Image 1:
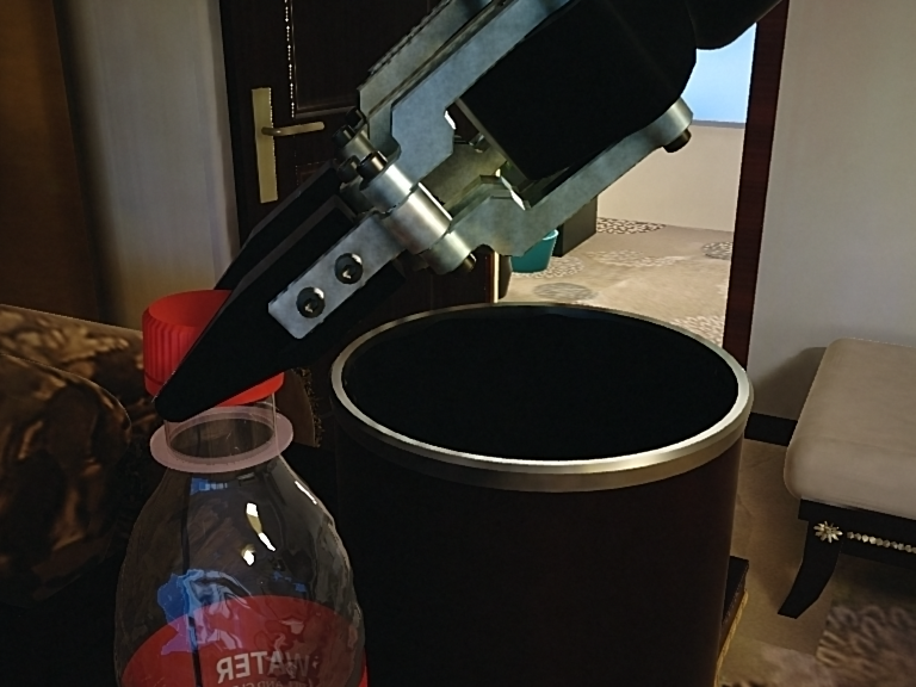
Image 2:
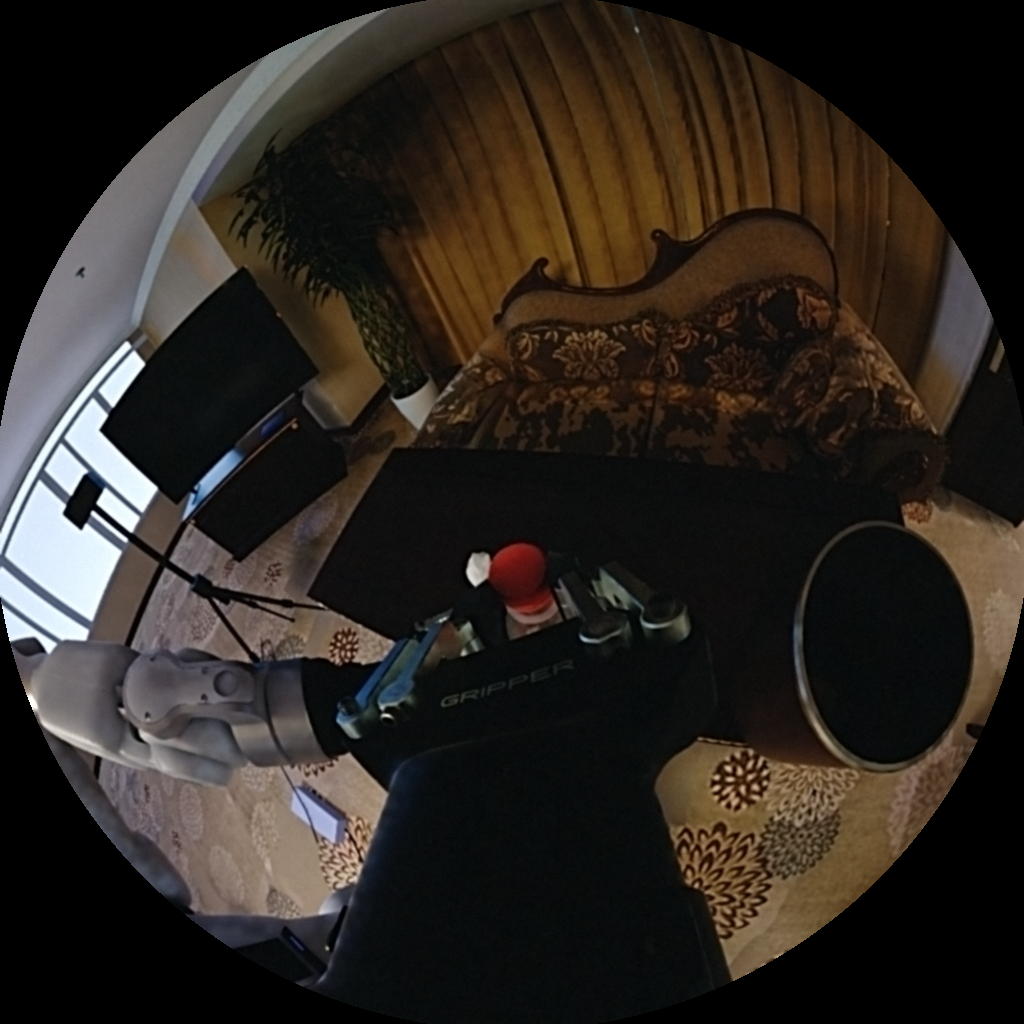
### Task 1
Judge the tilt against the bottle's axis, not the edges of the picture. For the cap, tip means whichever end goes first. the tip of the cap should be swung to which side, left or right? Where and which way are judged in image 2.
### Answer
right
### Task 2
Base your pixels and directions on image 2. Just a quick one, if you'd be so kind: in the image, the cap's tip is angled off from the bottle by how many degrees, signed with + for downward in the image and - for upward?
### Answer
-3°
